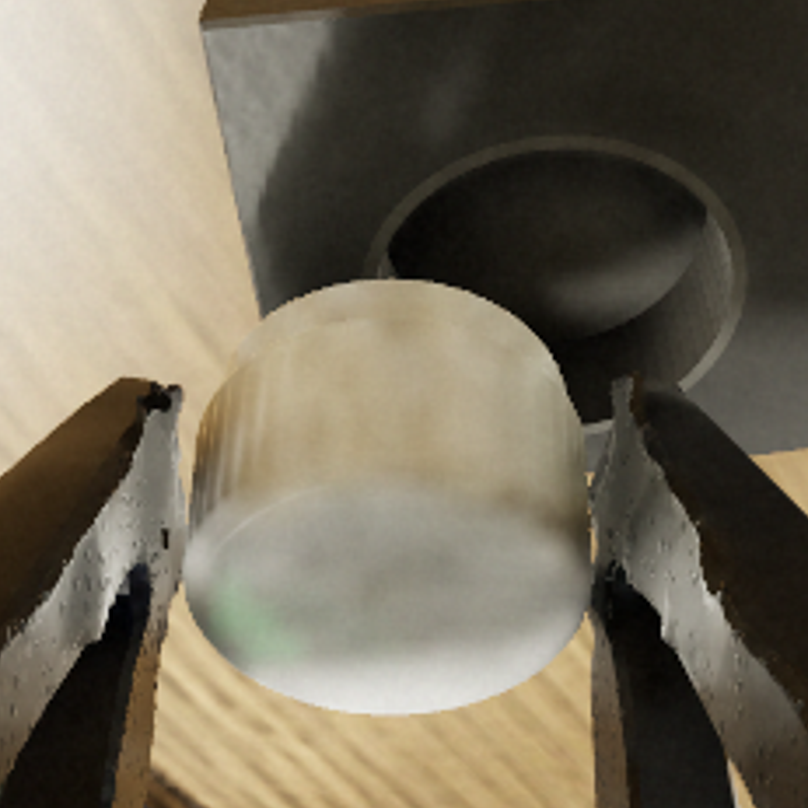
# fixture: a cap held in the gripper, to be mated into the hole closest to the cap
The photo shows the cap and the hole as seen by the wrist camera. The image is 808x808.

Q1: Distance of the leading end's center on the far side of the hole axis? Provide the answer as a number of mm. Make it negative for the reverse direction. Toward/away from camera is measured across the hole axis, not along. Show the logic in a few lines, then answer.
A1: Leading end at [391, 414], hole at [555, 301]
Gap along the axis ≈ 10.1 mm
Pushed straight in, it lands at [395, 338]
Its miss has a component of 31.1 px farther from the camera
Scale that way ≈ 8.71 px/mm
Offset = 31.1 / 8.71 = 3.6 mm
=> +3.6

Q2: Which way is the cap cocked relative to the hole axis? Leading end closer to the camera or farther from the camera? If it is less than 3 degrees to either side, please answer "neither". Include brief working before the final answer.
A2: If it were straight, the cap would be seen about 43° from end-on
It's seen about 42° from end-on
Its rear end leans 43 - 42 = 1° closer to the camera, so its leading end points farther from the camera
=> neither

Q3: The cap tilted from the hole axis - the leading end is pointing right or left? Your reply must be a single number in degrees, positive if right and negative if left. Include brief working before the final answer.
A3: Leading end at [391, 414]
20 mm back along its center line: [387, 598]
If it were straight, that would be at [381, 601]
The difference has a component of 6.7 px right
At about 14.08 px/mm, that's 6.7 / 14.08 = 0.5 mm
Its rear end leans asin(0.5 / 20) = 1° that way, so its leading end points left
=> -1

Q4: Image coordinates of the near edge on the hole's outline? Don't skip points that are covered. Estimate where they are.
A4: [556, 148]

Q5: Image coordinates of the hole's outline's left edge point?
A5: [374, 307]
